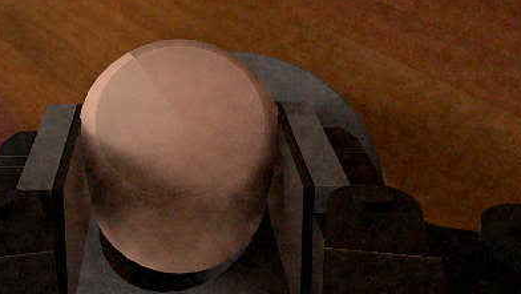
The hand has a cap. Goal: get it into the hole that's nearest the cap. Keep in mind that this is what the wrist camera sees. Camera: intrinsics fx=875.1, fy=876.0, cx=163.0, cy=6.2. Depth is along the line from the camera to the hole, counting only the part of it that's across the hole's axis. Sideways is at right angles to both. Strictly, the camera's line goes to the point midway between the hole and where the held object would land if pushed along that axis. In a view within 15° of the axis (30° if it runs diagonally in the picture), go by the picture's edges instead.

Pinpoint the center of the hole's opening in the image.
(178, 208)
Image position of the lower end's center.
(178, 184)
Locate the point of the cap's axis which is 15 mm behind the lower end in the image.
(179, 151)
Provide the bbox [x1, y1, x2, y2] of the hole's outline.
[99, 135, 262, 292]
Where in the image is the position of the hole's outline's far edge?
(142, 153)
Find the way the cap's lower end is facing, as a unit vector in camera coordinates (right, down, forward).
[0.01, 0.57, 0.82]
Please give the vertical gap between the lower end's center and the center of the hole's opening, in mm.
8.3 mm
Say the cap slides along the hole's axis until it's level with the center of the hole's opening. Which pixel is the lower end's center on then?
(193, 207)
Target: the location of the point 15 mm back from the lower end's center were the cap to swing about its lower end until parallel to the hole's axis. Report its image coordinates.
(149, 141)
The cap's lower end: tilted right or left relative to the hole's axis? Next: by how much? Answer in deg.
left, 13°
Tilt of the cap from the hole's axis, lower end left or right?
left
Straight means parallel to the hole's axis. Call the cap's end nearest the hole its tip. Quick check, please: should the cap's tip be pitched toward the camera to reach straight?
Yes
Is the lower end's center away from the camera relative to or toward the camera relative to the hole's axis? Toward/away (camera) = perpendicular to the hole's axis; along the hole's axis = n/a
toward
